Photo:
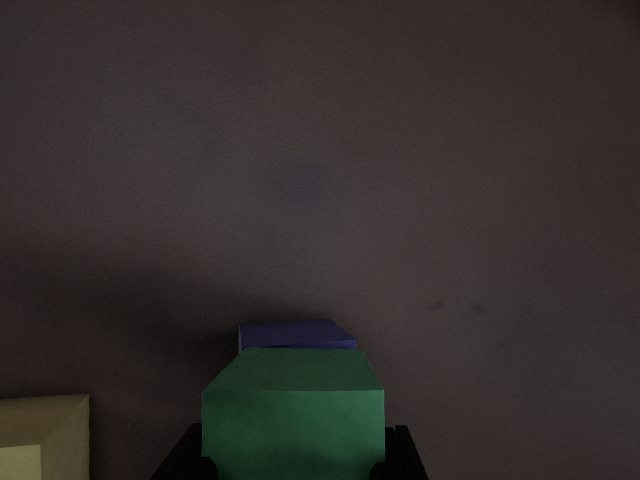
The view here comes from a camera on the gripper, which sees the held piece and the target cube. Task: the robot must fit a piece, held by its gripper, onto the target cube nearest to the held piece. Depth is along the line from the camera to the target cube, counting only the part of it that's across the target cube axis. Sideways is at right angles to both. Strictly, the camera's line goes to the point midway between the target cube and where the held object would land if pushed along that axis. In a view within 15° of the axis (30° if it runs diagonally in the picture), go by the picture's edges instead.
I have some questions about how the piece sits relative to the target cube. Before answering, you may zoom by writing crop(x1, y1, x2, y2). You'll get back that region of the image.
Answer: crop(210, 260, 430, 480)
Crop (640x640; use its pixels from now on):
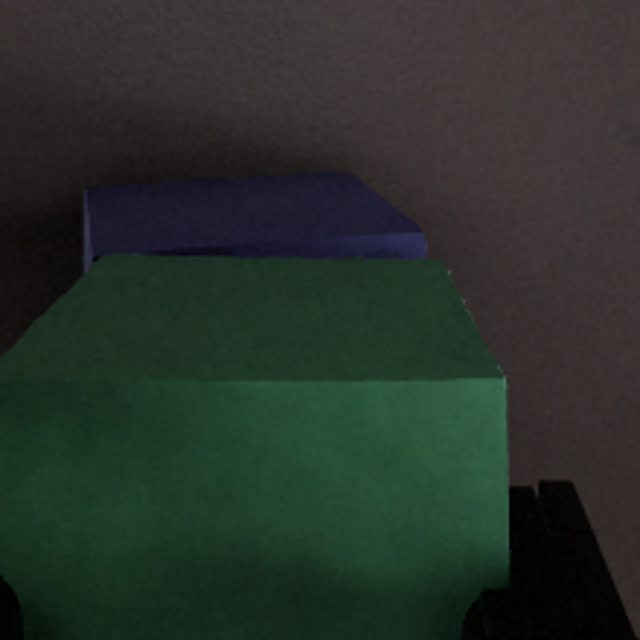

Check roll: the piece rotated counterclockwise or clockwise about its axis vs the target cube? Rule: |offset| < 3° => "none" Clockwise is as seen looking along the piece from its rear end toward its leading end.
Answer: none

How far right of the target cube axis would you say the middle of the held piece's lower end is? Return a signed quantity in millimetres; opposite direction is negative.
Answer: -0.4

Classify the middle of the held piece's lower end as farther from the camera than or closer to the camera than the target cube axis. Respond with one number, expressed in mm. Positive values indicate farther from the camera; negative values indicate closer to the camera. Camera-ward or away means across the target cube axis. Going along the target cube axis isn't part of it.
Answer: -0.7

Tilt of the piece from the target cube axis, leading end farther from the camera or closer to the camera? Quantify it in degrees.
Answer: 7° farther

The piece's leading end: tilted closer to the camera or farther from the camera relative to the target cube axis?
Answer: Farther

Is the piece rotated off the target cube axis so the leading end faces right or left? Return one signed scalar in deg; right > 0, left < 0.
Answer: +12

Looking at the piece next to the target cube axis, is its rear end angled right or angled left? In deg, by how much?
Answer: 12° left

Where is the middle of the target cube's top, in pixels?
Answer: x=265, y=414

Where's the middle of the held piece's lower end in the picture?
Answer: x=271, y=433

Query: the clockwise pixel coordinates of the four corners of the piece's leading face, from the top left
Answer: x=99, y=252, x=444, y=252, x=446, y=617, x=97, y=616

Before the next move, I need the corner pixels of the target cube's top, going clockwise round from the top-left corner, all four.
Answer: x=89, y=250, x=429, y=229, x=431, y=567, x=90, y=612

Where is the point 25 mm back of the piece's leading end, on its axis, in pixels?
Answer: x=262, y=502

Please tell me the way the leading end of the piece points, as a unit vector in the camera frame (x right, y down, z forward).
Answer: [0.01, 0.04, 1.00]

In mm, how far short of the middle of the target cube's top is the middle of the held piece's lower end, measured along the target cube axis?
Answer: 9.2 mm

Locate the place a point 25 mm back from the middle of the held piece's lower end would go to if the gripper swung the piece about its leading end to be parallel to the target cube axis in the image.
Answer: x=303, y=505

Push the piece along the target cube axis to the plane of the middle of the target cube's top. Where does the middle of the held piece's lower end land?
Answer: x=262, y=411
